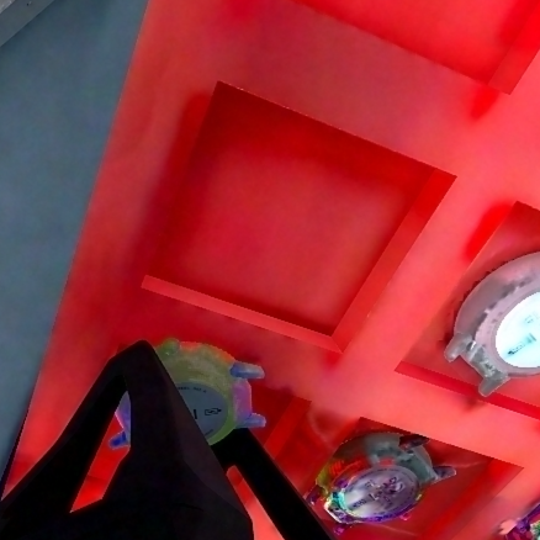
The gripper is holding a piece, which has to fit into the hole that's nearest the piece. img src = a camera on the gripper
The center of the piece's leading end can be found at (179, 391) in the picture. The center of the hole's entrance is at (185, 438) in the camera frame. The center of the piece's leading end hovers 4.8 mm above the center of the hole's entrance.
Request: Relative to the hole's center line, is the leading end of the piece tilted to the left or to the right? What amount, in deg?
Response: left, 2 degrees
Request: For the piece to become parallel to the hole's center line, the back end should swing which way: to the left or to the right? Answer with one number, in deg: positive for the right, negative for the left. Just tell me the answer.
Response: -2
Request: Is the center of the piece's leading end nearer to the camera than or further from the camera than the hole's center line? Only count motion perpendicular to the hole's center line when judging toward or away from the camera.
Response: nearer
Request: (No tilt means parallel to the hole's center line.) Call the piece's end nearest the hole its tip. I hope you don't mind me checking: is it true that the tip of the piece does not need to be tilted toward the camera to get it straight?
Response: Yes
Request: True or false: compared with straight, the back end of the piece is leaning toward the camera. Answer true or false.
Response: false
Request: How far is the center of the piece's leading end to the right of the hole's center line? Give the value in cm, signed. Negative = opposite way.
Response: 0.0
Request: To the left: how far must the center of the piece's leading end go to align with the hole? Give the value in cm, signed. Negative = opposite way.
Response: 0.0
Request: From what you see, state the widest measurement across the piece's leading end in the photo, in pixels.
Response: 134 px
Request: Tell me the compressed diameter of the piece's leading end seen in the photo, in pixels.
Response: 97 px
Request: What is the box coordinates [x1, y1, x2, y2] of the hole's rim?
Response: [70, 341, 312, 516]
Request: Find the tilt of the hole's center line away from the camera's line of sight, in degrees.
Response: 40 degrees
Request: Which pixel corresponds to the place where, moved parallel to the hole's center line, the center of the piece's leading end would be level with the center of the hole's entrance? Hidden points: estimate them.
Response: (178, 383)
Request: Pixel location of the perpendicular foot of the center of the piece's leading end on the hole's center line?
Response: (186, 447)
